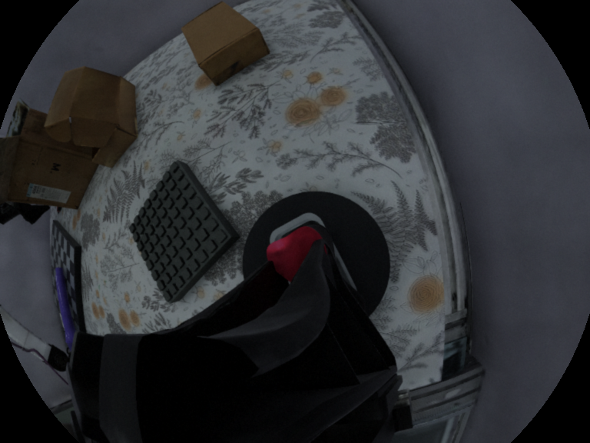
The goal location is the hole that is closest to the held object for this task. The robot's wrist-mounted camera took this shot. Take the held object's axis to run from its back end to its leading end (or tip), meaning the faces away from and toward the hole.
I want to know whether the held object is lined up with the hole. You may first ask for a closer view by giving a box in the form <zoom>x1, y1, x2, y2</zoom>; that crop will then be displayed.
<zoom>180, 150, 390, 360</zoom>
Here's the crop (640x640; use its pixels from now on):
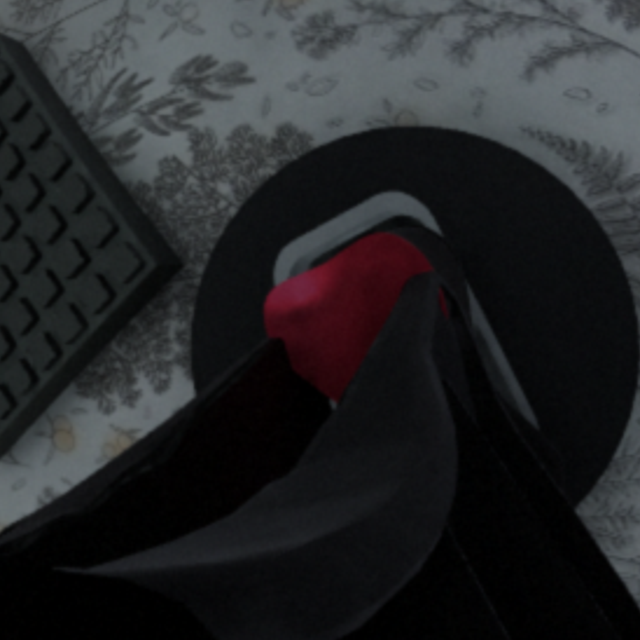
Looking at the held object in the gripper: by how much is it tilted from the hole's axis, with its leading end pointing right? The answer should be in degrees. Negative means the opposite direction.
+3
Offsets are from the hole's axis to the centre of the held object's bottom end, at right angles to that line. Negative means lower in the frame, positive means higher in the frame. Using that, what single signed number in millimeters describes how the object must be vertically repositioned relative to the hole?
+5 mm
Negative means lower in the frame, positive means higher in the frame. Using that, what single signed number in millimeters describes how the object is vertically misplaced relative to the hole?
-5 mm
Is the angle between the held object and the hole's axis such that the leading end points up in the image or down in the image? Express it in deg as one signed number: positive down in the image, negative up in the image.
-5
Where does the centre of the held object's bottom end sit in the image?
(428, 400)
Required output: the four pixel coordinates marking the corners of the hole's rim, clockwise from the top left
(274, 270), (410, 196), (539, 449), (397, 513)
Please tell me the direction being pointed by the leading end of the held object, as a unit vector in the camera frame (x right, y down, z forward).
[0.26, -0.02, 0.97]
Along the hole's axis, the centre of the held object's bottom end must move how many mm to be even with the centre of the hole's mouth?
Can't tell exactly from nearly end-on: probably 26 to 44 mm. A look from the side would help.
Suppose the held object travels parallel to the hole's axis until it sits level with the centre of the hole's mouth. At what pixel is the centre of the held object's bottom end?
(439, 378)
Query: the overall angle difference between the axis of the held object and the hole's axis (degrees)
6 degrees
